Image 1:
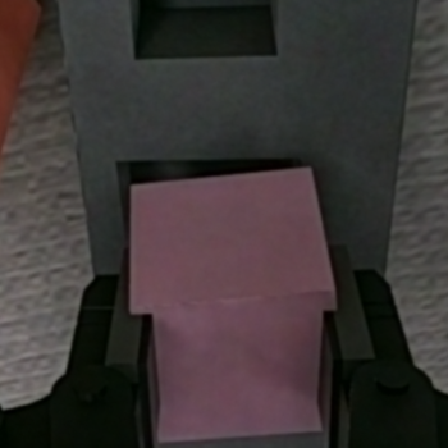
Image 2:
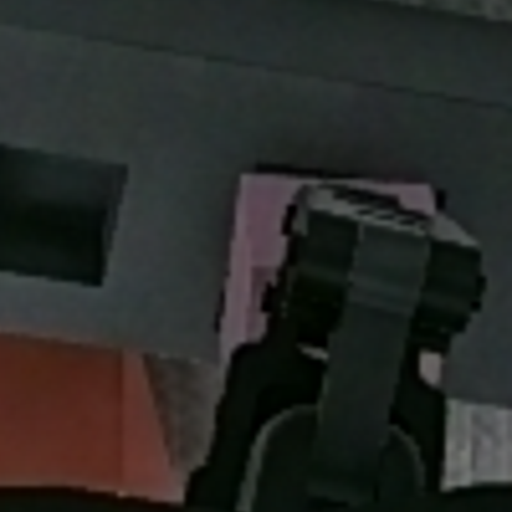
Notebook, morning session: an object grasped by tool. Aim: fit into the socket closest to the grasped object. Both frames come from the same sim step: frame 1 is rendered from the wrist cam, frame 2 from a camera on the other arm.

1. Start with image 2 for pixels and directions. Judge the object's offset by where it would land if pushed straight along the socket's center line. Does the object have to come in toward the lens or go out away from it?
out
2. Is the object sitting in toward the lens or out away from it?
in
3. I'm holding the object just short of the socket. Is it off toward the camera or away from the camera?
It's off toward the camera.
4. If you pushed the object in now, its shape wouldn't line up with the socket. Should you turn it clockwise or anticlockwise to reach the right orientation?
Turn it clockwise.
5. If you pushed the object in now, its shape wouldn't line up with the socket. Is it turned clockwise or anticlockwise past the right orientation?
It's turned anticlockwise past it.
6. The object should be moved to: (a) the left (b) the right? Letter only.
b
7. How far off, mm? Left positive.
1.1 mm
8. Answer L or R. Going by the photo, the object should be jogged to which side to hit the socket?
R
